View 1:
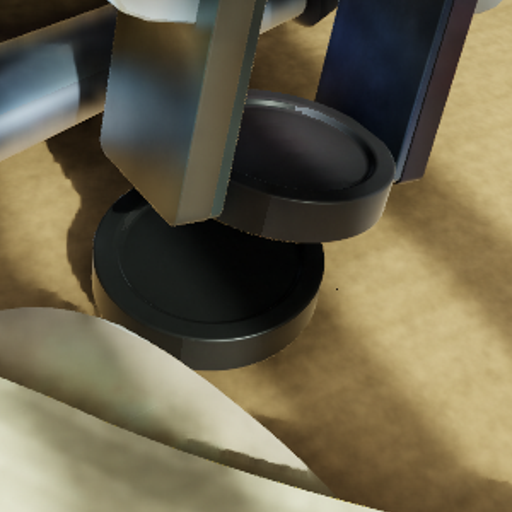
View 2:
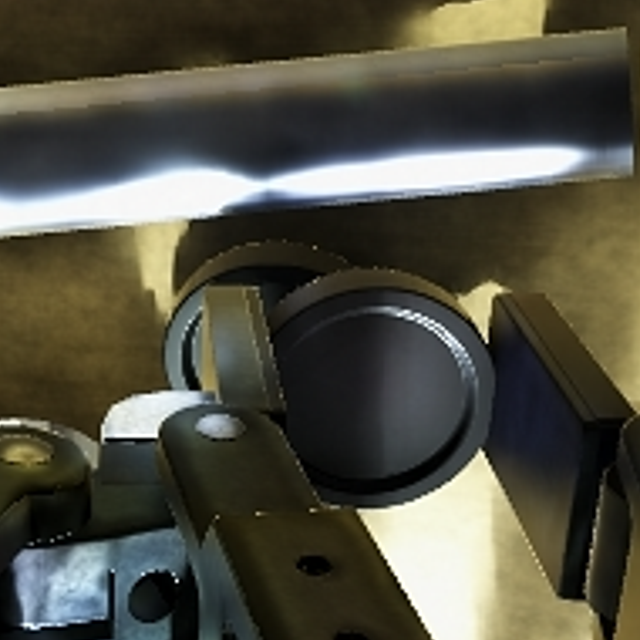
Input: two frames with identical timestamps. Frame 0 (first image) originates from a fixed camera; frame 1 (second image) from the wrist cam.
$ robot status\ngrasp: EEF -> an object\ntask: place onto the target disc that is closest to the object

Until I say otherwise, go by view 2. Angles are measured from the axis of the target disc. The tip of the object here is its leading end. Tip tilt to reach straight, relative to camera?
8° toward the camera.
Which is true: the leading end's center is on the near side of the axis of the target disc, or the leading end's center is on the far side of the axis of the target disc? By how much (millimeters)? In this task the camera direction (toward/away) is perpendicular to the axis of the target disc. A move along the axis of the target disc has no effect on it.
3.4 mm to the near side
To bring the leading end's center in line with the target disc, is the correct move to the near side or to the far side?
Far side
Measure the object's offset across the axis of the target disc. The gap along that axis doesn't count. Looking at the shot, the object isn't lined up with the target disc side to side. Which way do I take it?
Left
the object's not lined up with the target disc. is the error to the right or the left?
to the right
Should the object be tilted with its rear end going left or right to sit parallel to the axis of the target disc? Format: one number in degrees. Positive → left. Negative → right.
11
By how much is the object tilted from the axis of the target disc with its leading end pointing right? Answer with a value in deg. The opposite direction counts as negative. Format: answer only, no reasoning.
-11
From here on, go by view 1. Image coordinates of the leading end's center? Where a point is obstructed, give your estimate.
[276, 179]
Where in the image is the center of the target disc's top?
[211, 246]
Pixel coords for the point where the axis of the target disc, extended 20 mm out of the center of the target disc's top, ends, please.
[226, 136]
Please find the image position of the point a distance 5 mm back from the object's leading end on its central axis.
[284, 149]
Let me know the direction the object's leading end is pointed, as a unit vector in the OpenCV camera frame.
[-0.24, 0.88, 0.41]
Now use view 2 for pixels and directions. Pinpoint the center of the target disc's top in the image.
[276, 365]
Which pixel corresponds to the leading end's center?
[362, 379]
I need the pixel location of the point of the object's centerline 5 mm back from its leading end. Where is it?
[369, 397]
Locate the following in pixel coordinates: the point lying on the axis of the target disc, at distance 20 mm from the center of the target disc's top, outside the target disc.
[261, 454]
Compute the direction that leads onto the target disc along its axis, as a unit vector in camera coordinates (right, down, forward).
[0.21, -0.49, 0.84]
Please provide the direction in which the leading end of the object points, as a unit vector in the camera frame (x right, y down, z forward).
[0.02, -0.38, 0.92]
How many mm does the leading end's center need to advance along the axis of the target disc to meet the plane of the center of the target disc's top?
5.8 mm
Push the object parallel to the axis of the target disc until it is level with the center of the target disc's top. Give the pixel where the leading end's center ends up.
[364, 355]
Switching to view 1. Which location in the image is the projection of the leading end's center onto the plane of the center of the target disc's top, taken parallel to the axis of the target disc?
[271, 207]
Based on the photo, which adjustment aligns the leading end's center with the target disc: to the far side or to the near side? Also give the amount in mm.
9.4 mm to the near side
